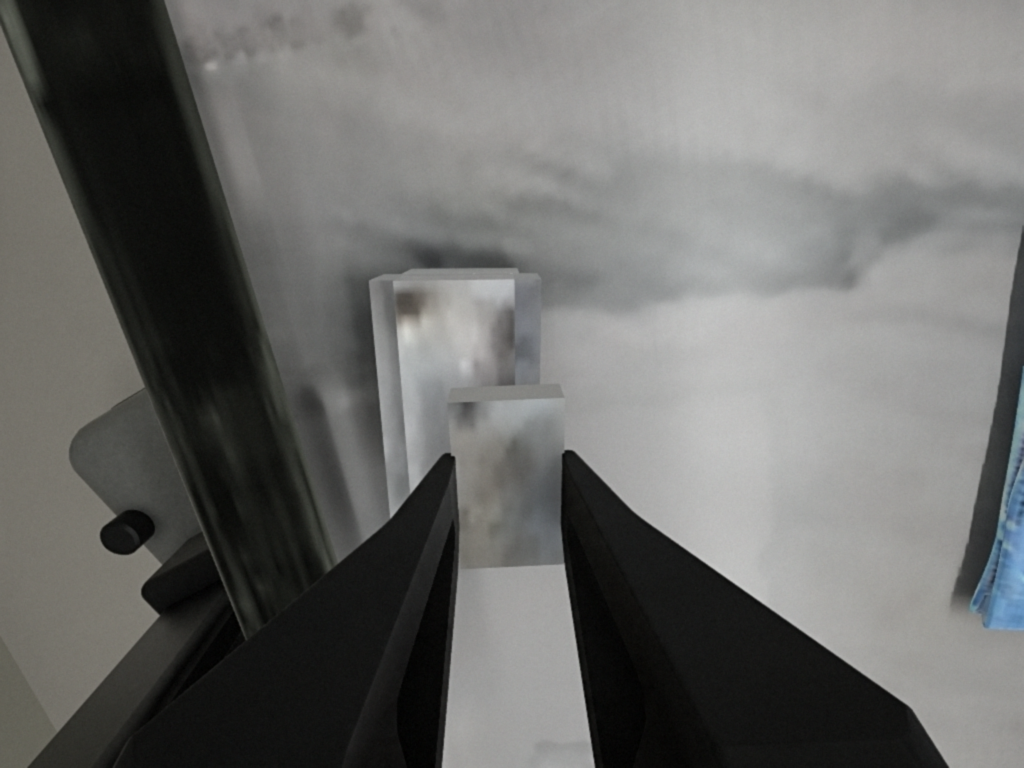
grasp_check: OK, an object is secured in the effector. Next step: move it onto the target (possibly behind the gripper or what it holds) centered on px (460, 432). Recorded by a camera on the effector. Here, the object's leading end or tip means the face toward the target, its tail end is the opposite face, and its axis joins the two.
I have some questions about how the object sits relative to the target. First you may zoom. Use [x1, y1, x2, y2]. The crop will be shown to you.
[230, 160, 710, 640]
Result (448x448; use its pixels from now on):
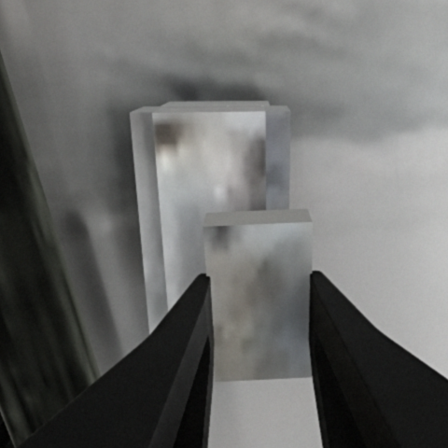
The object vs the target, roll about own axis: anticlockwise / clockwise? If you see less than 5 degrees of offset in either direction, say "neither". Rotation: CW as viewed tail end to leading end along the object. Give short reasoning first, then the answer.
Across its leading end, its midline runs from (211, 290) to (307, 286)
Matched to the target, that would run from (211, 289) to (307, 287)
So it's rolled about 1° anticlockwise
=> neither
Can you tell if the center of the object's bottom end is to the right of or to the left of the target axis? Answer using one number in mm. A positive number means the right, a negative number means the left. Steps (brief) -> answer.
Leading end at (259, 288), target at (215, 254)
Gap along the axis ≈ 12.5 mm
Pushed straight on, it lands at (259, 267)
Its miss has a component of 45.0 px to the right
Scale that way ≈ 3.53 px/mm
Offset = 45.0 / 3.53 = 12.7 mm
=> 12.7
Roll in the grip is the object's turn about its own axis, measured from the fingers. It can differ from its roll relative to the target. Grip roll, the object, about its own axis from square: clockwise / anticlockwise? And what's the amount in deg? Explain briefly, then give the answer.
Across its leading end, its midline runs from (211, 290) to (307, 286)
Square in the fingers, that would run from (211, 289) to (307, 286)
So it's rolled about 1° anticlockwise
=> Anticlockwise, 1 degree
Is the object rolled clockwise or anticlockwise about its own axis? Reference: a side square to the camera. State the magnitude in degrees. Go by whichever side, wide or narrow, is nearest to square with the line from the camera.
Clockwise, 1 degree
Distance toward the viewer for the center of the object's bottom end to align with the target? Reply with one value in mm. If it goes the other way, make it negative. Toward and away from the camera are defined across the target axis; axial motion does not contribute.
2.9
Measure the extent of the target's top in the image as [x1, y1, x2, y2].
[151, 110, 268, 374]
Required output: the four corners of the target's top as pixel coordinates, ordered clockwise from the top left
(151, 111), (266, 110), (268, 372), (172, 374)
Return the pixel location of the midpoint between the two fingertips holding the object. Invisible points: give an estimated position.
(260, 290)
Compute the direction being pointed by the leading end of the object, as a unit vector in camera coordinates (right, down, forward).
[-0.03, -0.33, 0.94]
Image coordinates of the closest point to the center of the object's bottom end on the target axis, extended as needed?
(211, 274)
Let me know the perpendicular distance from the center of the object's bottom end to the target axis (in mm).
13.1 mm
